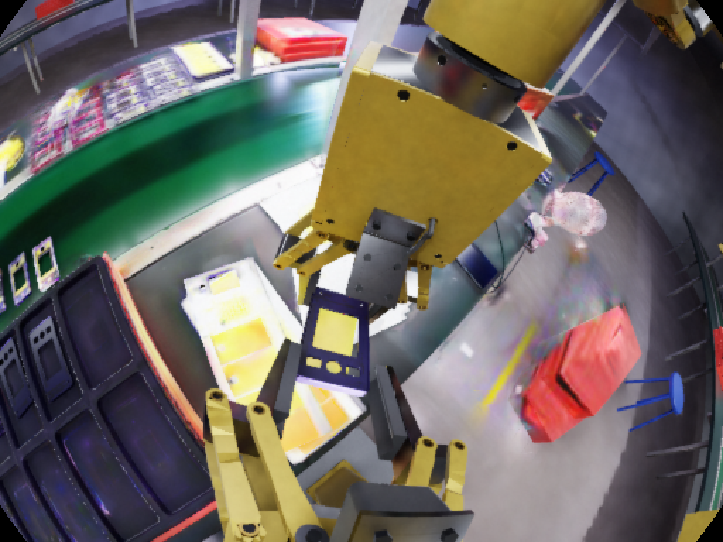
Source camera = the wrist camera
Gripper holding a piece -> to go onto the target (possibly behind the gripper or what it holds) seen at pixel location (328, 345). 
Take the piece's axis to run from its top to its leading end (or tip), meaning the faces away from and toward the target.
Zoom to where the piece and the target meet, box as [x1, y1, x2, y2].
[210, 220, 400, 410]
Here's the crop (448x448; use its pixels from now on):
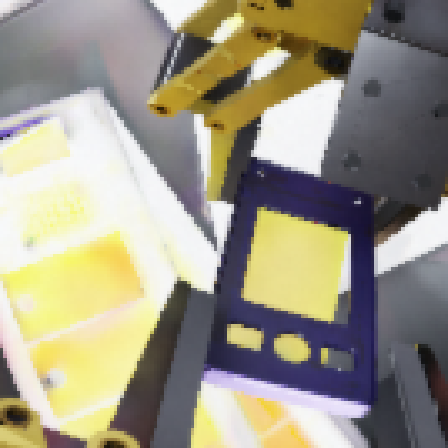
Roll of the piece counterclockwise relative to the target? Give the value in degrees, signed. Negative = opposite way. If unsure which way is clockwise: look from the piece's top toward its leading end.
-1
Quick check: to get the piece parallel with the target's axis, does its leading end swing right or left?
Right
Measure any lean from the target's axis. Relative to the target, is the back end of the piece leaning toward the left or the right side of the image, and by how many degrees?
Toward the right side, 6 degrees
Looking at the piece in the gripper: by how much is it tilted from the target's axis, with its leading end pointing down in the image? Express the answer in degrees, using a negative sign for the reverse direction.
29
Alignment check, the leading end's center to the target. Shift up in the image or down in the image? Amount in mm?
Up, 2.5 mm
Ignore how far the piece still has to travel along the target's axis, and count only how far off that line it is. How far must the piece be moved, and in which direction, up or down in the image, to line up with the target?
2.5 mm up
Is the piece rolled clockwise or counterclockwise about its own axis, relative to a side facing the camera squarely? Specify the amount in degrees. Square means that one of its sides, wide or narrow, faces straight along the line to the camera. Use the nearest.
Counterclockwise, 11°
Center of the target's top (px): [279, 297]
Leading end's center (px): [296, 277]
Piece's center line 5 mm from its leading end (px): [300, 267]
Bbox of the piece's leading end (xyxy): [191, 165, 370, 422]
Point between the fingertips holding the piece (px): [295, 341]
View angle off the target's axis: 16°
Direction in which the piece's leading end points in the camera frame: [-0.34, 0.80, 0.50]
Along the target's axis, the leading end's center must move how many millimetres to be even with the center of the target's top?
Hard to tell at this size: probably 32 to 61 mm. A closer look would settle it.
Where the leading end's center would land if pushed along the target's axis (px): [276, 303]
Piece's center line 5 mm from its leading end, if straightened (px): [299, 273]
